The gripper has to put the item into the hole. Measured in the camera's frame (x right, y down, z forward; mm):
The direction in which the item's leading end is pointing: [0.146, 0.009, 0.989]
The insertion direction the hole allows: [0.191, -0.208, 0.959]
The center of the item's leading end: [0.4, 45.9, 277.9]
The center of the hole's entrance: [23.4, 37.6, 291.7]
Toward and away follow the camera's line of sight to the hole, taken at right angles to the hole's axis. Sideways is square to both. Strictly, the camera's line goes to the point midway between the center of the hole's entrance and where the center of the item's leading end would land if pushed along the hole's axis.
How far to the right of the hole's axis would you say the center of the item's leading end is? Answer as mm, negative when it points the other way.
-16
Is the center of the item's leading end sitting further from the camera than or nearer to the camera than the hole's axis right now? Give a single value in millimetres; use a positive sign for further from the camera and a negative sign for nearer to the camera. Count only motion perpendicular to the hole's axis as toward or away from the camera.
12
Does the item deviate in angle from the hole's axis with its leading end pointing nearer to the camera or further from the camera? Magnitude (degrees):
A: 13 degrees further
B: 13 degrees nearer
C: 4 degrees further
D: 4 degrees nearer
A
